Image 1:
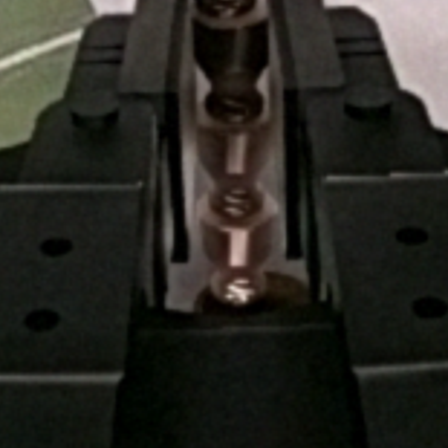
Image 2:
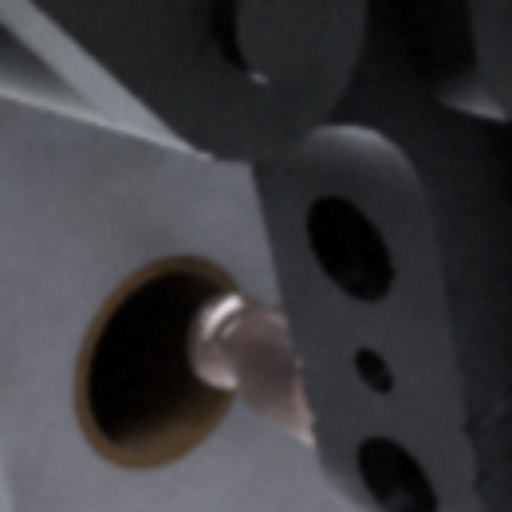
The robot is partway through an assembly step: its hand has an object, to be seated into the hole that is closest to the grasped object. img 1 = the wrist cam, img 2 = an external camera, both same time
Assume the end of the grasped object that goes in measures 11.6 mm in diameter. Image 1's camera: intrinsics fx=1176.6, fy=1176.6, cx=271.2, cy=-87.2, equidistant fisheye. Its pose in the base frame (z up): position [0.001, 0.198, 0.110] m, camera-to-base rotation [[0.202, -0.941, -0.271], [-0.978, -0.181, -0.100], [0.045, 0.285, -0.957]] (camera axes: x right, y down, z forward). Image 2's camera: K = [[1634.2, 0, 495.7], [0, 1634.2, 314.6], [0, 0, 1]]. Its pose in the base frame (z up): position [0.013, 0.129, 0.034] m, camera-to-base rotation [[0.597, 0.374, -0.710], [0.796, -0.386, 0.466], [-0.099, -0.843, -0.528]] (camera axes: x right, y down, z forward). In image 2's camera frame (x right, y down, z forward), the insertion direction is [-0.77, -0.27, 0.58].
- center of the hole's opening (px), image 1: [256, 305]
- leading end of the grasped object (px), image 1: [239, 290]
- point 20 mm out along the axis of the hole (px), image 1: [251, 197]
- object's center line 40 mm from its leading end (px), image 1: [230, 58]
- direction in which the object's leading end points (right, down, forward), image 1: [0.02, 0.94, 0.34]
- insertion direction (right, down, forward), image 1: [0.03, 0.96, 0.29]
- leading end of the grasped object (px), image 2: [221, 335]
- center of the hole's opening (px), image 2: [166, 363]
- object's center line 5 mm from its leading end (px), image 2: [259, 349]
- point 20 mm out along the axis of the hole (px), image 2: [326, 435]
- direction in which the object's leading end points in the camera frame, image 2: [-0.75, -0.23, 0.62]
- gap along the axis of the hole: 5.5 mm
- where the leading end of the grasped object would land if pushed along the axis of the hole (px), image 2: [179, 317]
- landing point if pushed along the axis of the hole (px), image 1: [241, 319]
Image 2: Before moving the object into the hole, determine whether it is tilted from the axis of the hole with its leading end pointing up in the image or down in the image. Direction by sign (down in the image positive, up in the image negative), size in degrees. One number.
1.8
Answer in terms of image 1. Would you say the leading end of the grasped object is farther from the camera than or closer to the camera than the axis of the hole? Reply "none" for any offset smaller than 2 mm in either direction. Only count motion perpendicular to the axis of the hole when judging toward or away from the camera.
closer
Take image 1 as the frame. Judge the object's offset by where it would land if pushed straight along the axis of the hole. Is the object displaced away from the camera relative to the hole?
No
